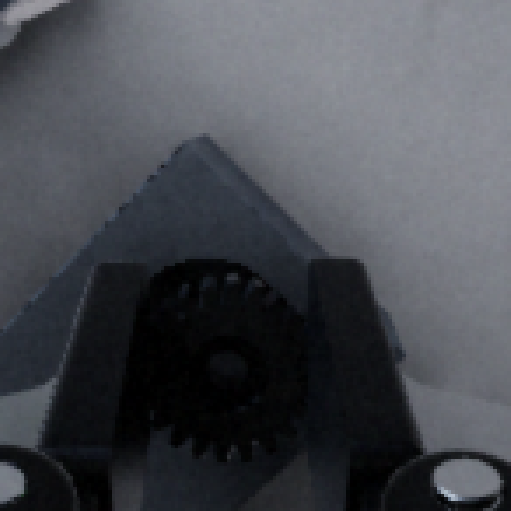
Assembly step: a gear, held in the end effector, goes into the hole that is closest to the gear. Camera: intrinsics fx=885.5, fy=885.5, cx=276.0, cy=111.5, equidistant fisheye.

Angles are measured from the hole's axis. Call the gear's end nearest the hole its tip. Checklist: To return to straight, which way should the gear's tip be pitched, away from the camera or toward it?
The tip should be pitched 8° toward the camera.
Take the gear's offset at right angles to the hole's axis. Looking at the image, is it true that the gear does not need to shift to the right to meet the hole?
Yes
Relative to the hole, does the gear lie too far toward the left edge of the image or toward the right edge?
It lies too far toward the right edge.
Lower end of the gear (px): (227, 357)
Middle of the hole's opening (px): (208, 342)
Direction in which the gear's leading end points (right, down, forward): [-0.05, 0.11, 0.99]
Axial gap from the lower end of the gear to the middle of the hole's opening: 5 mm
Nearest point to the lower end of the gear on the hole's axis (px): (204, 354)
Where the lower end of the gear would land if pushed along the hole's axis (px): (231, 346)
